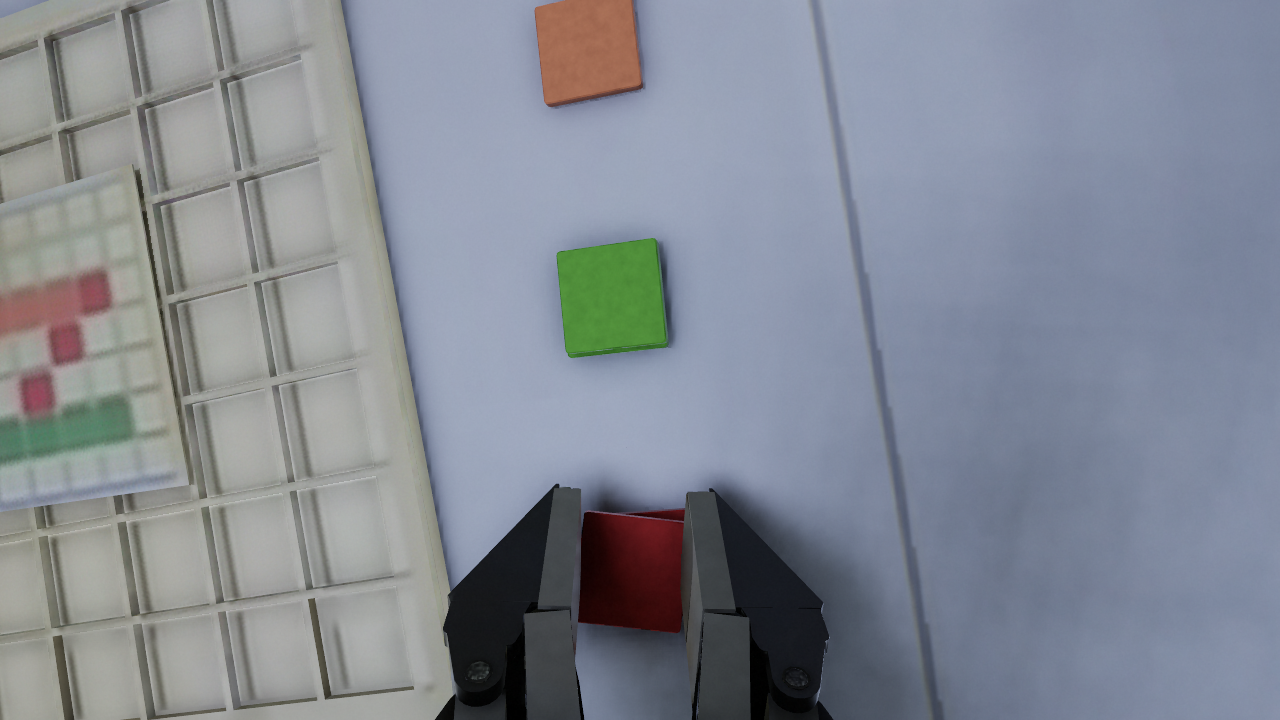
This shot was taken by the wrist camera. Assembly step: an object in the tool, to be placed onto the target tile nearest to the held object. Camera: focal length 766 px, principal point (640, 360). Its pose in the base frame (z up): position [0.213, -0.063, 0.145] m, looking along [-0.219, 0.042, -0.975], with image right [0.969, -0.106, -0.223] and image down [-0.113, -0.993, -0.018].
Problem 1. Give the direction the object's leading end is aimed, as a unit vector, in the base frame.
[-0.26, 0.00, -0.97]
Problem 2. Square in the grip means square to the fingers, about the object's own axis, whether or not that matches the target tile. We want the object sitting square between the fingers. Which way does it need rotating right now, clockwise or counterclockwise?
It needs rotating counterclockwise, by 5.4°.
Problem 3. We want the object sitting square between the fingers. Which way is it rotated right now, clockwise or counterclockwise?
Right now it's rotated clockwise, by 5.4°.
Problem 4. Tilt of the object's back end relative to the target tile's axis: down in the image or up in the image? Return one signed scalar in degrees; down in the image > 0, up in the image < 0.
-1.6
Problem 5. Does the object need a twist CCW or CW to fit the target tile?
It needs a 12.9° twist CCW.
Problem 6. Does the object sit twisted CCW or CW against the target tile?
It sits twisted 12.9° CW.
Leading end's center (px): (631, 569)
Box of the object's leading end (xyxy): [571, 509, 691, 630]
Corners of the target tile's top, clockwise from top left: (584, 516), (686, 509), (698, 616), (595, 620)
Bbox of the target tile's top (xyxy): [584, 509, 698, 620]
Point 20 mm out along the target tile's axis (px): (620, 587)
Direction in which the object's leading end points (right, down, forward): [-0.04, 0.05, 1.00]
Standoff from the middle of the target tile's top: 6 mm
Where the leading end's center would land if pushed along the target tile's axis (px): (637, 563)
